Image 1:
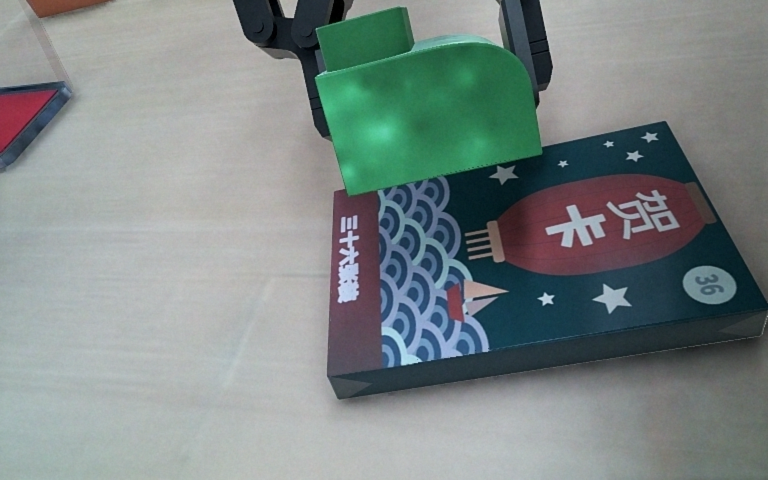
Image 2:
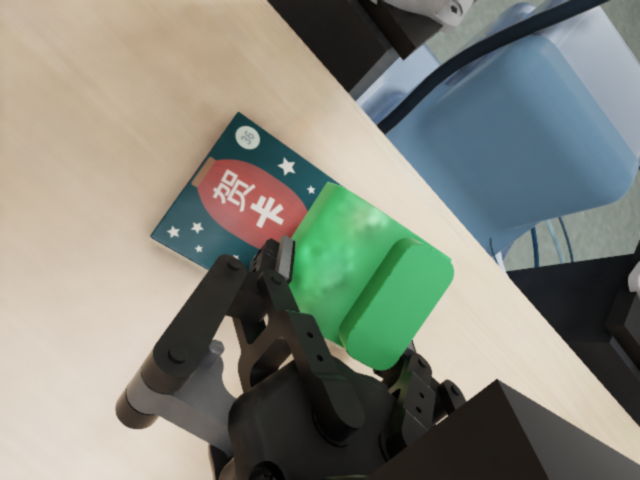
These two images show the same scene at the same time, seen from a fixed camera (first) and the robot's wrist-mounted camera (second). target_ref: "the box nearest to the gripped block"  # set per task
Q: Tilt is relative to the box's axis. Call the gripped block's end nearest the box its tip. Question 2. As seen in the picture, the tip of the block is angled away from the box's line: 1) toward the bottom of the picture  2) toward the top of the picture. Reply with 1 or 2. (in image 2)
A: 2
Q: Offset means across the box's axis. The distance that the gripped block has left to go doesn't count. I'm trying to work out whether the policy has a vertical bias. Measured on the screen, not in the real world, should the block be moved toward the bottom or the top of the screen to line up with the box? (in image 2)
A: Top
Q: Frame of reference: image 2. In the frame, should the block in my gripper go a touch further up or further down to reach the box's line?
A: up
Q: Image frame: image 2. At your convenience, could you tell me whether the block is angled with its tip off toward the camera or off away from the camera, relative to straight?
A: Away
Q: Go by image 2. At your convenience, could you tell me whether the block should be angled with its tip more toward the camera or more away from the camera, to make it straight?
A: Toward
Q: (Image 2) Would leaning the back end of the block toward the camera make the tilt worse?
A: Yes
